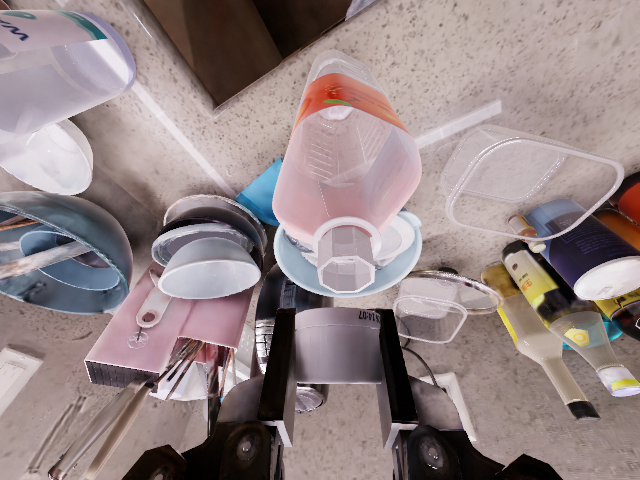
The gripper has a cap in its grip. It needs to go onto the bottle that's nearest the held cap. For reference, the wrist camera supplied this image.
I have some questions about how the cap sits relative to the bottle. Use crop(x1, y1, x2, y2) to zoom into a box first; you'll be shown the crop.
crop(230, 220, 440, 430)
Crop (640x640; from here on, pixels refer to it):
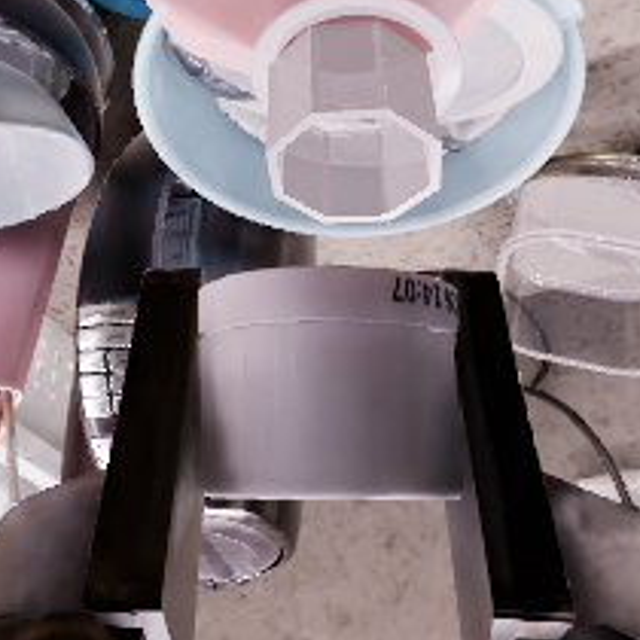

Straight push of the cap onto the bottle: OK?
No. Tilt the cap's back end 20 degrees nearer to the camera, pivoting on its leading end. Shift the cap 4 mm to the right. Then slide it straight on.
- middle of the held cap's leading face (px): (327, 294)
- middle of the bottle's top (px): (354, 170)
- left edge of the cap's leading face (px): (199, 296)
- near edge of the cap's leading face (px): (322, 263)
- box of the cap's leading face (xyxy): [197, 264, 458, 317]
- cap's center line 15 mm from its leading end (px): (330, 430)
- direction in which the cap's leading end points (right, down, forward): [0.01, -0.88, 0.47]
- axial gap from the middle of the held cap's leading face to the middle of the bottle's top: 20 mm
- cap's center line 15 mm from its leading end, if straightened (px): (330, 417)
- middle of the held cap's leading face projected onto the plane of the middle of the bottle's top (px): (324, 170)
